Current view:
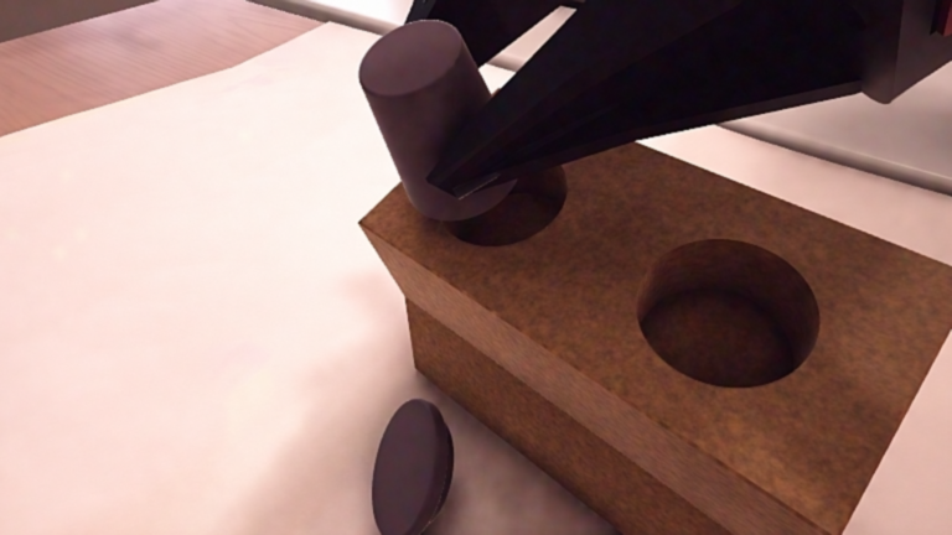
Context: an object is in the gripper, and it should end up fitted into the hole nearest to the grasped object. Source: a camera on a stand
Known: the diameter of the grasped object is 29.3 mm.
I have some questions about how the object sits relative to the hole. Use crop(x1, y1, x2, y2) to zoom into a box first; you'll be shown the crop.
crop(330, 0, 700, 370)
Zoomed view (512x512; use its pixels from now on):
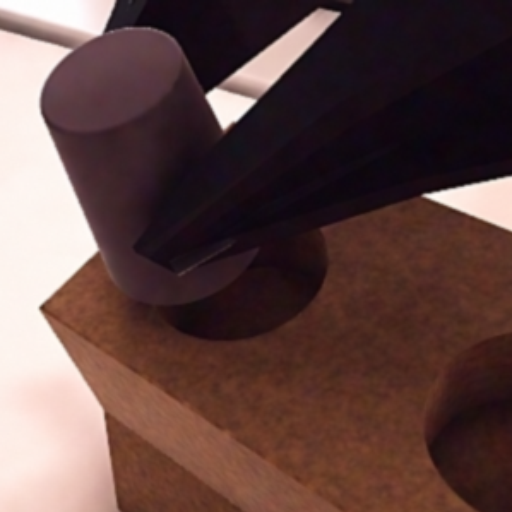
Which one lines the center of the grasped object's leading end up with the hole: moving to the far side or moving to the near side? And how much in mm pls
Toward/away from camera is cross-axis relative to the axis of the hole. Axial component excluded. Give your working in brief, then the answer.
Leading end at (183, 236), hole at (235, 265)
Gap along the axis ≈ 7.7 mm
Pushed straight in, it lands at (193, 264)
Its miss has a component of 13.7 px to the far side
Scale that way ≈ 4.05 px/mm
Offset = 13.7 / 4.05 = 3.4 mm
Answer: 3.4 mm to the near side
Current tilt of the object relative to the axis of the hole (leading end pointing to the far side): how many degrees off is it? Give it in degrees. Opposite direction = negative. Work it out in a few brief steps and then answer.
If it were straight, the object would be seen about 45° from end-on
It's seen about 44° from end-on
Its back end leans 45 - 44 = 1° to the near side, so its leading end points to the far side
Answer: +1
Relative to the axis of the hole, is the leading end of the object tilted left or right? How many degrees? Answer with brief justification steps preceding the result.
Leading end at (183, 236)
30 mm back along its center line: (121, 103)
If it were straight, that would be at (133, 94)
The difference has a component of 14.5 px left
At about 6.92 px/mm, that's 14.5 / 6.92 = 2.1 mm
Its back end leans asin(2.1 / 30) = 4° that way, so its leading end points right
Answer: 4° right
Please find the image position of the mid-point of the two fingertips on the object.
(121, 207)
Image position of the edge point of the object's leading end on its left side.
(106, 265)
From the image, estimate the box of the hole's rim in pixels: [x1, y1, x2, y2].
[147, 198, 328, 340]
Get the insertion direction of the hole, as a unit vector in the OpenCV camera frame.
[0.22, 0.54, 0.81]
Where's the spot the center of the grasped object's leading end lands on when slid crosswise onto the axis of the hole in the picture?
(227, 236)
